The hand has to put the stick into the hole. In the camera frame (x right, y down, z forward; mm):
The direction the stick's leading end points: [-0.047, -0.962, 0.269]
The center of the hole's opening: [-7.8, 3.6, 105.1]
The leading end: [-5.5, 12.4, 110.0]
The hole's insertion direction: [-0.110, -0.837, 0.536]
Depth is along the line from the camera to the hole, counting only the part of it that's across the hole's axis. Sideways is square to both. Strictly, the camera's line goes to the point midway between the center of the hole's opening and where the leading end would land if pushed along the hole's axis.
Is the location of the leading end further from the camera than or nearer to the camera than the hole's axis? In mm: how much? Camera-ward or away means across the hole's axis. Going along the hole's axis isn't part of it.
further, 8.8 mm
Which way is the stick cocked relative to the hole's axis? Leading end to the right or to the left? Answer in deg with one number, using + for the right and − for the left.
3
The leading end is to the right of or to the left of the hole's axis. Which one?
right
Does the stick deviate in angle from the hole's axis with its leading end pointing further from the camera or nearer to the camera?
nearer
